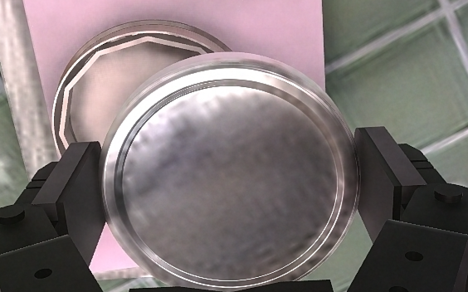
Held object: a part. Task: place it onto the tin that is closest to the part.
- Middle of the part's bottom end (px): (228, 175)
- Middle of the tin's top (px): (156, 131)
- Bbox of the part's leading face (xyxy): [103, 51, 354, 281]
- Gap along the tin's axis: 27.6 mm
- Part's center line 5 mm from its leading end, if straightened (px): (229, 184)
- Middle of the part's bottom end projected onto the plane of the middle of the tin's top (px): (227, 131)
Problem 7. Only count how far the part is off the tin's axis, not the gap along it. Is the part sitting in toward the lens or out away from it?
in
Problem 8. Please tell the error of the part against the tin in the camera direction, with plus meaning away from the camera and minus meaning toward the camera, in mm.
-2.5 mm
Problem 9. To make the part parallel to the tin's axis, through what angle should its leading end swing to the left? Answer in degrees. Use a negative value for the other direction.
1.1
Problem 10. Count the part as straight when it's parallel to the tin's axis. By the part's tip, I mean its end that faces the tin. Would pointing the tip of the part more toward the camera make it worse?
No
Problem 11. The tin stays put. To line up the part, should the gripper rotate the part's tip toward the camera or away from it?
Rotate the tip 4.7° toward the camera.
